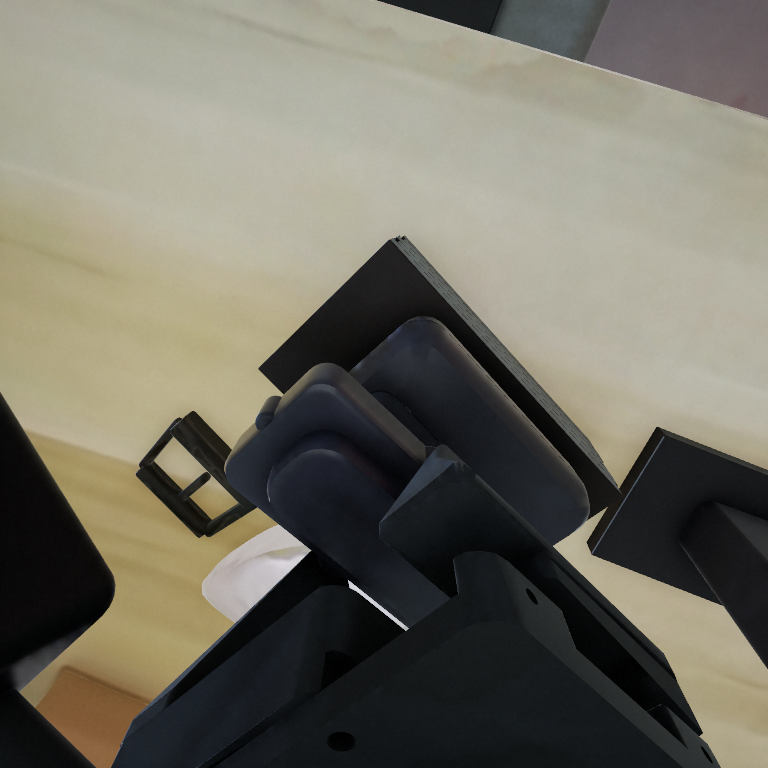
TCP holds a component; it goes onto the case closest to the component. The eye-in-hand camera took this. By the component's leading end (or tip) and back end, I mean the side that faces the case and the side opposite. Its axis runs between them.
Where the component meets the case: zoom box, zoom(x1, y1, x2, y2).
zoom(220, 280, 670, 730)
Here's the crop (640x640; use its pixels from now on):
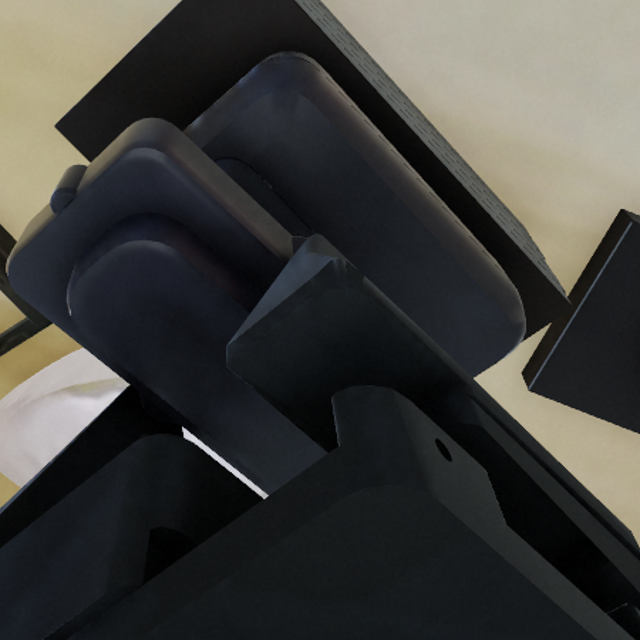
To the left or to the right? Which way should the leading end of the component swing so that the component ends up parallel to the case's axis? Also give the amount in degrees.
5.9° right
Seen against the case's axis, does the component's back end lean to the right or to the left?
right
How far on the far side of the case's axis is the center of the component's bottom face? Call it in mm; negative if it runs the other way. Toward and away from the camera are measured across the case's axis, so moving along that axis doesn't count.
-10.6
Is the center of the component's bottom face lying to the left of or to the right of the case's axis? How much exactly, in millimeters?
20.5 mm left
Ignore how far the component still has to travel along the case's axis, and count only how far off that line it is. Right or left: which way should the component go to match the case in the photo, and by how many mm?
Right, 20.5 mm
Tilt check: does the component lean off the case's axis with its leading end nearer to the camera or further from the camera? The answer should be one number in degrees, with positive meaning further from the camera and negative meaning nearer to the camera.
-3.3
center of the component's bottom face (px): (234, 313)
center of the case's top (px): (315, 293)
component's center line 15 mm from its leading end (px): (234, 351)
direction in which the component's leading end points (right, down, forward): [0.01, -0.37, 0.93]
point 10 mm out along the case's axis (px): (315, 310)
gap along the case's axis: 34.0 mm
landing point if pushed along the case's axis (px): (247, 251)
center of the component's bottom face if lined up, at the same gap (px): (314, 361)
